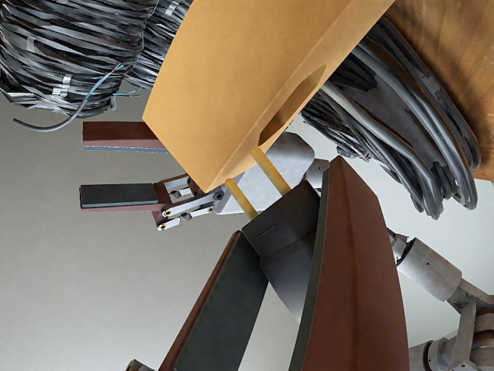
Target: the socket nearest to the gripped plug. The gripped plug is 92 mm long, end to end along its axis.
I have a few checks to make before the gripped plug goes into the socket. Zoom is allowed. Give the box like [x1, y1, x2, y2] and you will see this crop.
[90, 0, 390, 300]
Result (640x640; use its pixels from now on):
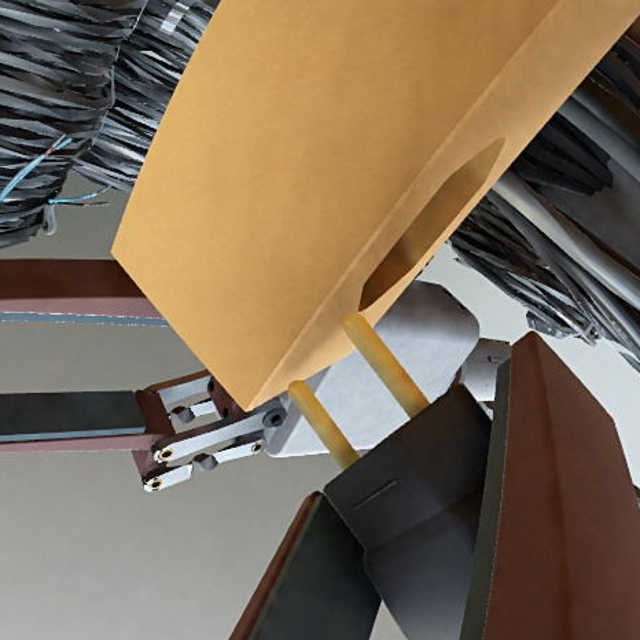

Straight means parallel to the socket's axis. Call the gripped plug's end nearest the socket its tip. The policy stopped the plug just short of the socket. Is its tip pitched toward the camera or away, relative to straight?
Its tip is pitched away from the camera.

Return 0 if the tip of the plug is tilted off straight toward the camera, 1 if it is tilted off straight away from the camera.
1

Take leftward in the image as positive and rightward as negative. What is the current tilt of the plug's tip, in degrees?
-6°

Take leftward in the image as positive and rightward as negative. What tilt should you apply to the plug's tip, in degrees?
6°
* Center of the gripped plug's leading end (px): (317, 352)
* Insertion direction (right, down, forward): [-0.68, -0.72, 0.13]
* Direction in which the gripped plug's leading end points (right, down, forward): [-0.59, -0.79, 0.16]
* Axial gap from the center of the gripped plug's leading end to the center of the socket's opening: 2 mm
